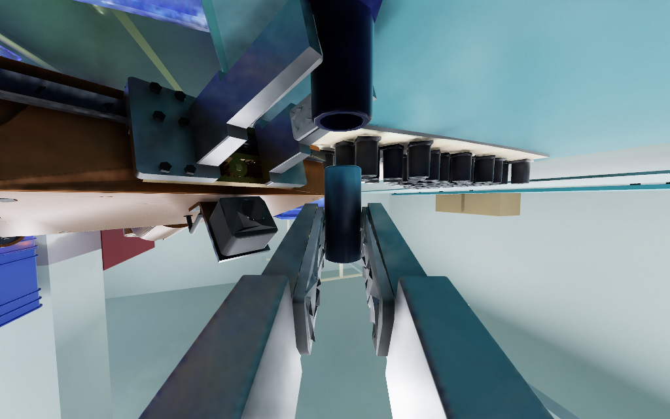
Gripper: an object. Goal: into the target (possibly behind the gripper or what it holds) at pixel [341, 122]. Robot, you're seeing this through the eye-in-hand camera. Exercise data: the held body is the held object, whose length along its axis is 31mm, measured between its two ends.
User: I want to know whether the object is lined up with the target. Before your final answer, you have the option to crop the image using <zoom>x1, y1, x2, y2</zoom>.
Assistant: <zoom>250, 90, 450, 290</zoom>
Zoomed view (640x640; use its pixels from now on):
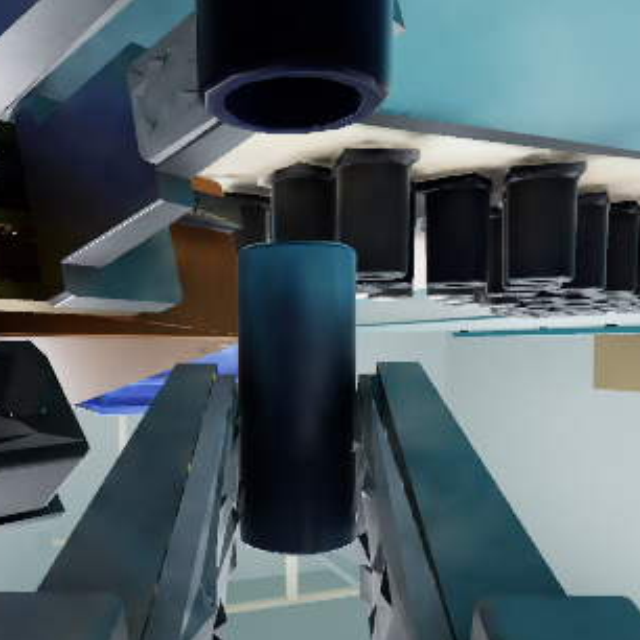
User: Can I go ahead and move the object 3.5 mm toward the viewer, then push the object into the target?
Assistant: Yes. It's already straight, so go ahead.
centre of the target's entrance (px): (292, 105)
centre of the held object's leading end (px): (296, 249)
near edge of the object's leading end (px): (296, 239)
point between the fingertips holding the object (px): (296, 433)
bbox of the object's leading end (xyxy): [237, 239, 356, 258]
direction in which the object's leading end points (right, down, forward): [0.00, -1.00, -0.04]
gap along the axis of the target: 13.7 mm
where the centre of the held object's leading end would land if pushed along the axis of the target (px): (296, 117)
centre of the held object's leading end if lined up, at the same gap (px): (293, 244)
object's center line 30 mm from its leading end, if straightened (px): (296, 529)
